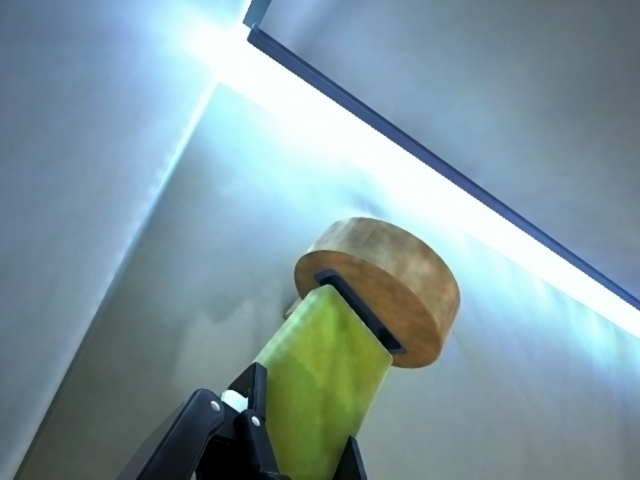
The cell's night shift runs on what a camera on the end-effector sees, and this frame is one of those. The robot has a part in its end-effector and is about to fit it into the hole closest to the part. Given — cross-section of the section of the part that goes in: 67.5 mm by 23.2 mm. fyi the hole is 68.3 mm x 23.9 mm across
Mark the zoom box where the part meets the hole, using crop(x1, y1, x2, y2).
crop(230, 210, 500, 480)
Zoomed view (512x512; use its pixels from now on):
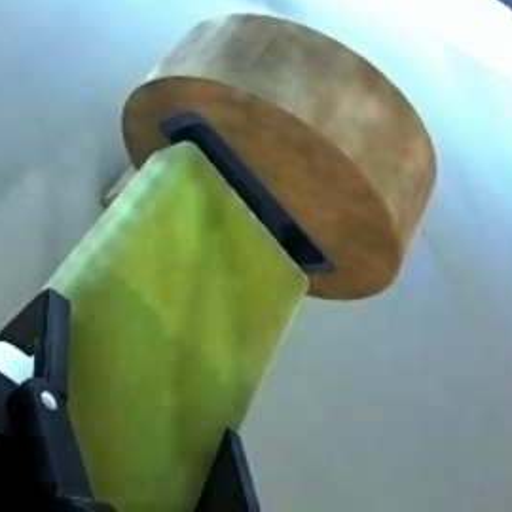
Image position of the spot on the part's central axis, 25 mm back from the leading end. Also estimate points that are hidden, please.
(198, 270)
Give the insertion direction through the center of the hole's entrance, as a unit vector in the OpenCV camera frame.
[0.55, -0.61, 0.57]
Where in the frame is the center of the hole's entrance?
(245, 197)
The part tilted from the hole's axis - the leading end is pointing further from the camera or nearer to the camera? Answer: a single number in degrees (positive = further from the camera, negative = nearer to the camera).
5.8
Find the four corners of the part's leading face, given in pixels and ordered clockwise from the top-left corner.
(156, 150), (192, 136), (313, 279), (270, 283)
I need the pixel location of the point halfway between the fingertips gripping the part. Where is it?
(120, 374)
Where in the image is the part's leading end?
(233, 214)
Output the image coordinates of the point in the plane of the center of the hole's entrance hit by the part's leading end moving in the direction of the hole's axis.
(245, 197)
